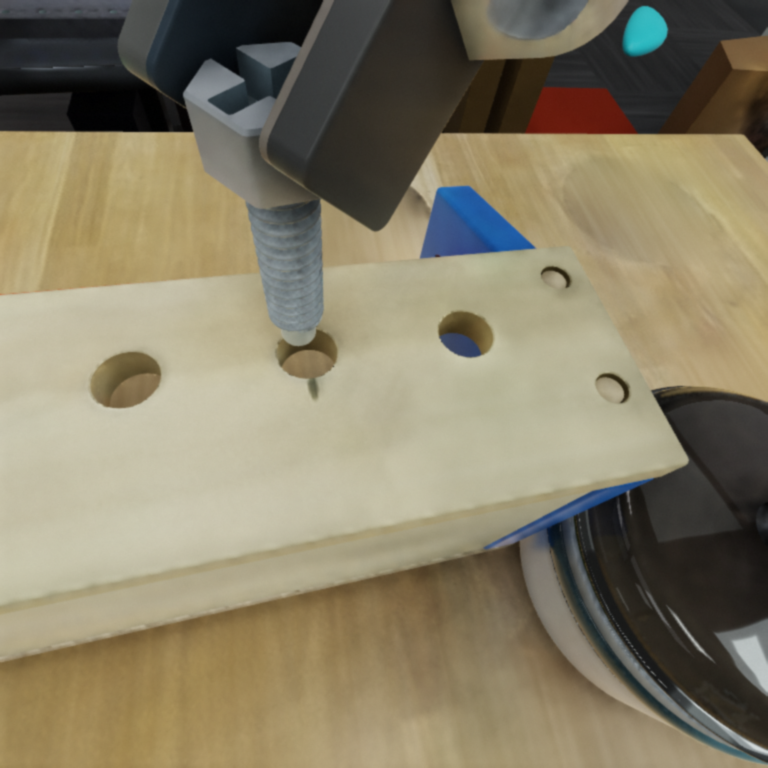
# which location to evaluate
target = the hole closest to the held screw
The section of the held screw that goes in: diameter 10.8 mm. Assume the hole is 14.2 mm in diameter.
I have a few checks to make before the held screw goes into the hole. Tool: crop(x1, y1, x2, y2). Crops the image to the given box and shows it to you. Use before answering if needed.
crop(170, 150, 470, 450)
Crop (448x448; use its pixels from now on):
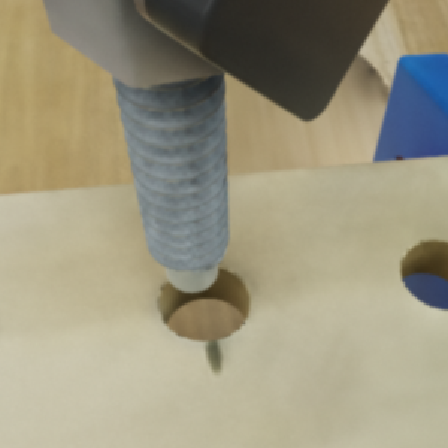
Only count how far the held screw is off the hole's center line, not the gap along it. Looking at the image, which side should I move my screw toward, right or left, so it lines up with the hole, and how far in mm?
Right, 1.5 mm
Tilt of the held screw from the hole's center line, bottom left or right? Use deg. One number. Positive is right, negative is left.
1
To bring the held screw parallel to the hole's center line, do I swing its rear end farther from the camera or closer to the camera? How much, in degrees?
Farther, 1 degree
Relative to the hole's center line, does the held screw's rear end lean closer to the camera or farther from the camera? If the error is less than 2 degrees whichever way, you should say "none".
none
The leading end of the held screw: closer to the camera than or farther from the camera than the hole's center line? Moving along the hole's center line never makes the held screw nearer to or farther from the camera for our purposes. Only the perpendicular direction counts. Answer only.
Closer
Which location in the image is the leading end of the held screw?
(192, 273)
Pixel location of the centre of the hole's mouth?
(205, 301)
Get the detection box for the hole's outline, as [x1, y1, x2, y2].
[159, 265, 249, 340]
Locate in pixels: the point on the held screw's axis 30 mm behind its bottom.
(174, 112)
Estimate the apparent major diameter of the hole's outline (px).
90 px
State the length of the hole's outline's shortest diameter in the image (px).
75 px
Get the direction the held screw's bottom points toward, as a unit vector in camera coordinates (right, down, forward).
[-0.10, 0.47, 0.88]
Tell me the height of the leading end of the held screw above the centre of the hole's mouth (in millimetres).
10.2 mm
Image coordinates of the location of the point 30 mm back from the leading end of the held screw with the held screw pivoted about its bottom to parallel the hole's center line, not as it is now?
(176, 109)
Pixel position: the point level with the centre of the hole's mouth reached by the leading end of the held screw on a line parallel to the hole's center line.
(196, 310)
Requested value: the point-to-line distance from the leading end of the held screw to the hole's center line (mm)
2.2 mm
